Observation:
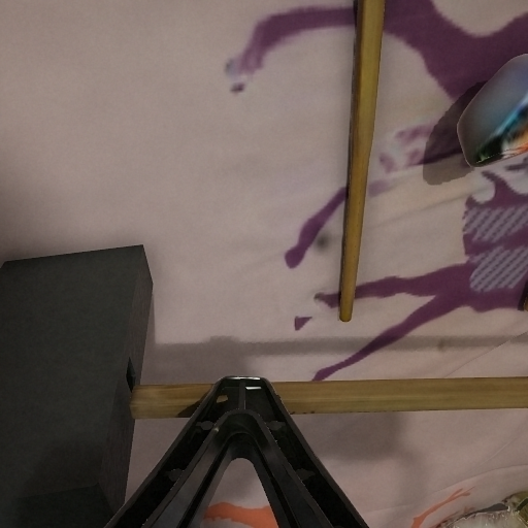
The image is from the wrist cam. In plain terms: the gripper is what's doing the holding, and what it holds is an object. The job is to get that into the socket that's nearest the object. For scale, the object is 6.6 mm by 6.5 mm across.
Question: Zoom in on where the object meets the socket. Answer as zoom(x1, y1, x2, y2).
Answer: zoom(70, 330, 230, 490)
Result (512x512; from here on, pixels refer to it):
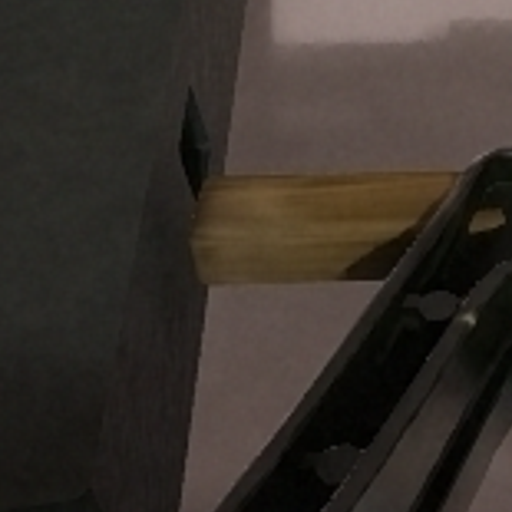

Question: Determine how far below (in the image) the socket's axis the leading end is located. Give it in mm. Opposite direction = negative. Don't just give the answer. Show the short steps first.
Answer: Leading end at (198, 230), socket at (195, 149)
Gap along the axis ≈ 2.2 mm
Pushed straight in, it lands at (171, 234)
Its miss has a component of 81.2 px down in the image
Scale that way ≈ 12.08 px/mm
Offset = 81.2 / 12.08 = 6.7 mm
Final answer: +6.7

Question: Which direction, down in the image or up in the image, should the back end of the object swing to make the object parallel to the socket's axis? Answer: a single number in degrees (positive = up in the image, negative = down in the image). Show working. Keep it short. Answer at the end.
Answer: Leading end at (198, 230)
10 mm back along its center line: (322, 227)
If it were straight, that would be at (321, 211)
The difference has a component of 16.0 px down in the image
At about 12.66 px/mm, that's 16.0 / 12.66 = 1.3 mm
Its back end leans asin(1.3 / 10) = 7° that way, so its leading end points up in the image
Final answer: +7

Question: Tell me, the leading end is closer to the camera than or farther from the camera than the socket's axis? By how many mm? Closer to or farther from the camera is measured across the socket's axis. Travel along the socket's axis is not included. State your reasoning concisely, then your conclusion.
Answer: Leading end at (198, 230), socket at (195, 149)
Gap along the axis ≈ 2.2 mm
Pushed straight in, it lands at (171, 234)
Its miss has a component of 29.9 px closer to the camera
Scale that way ≈ 3.05 px/mm
Offset = 29.9 / 3.05 = 9.8 mm
Final answer: 9.8 mm closer
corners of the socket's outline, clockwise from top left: (189, 81), (211, 146), (200, 218), (177, 151)
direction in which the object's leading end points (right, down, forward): [-1.00, 0.00, -0.06]
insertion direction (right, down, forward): [-0.99, 0.13, -0.08]
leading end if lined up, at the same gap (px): (220, 145)
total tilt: 7°
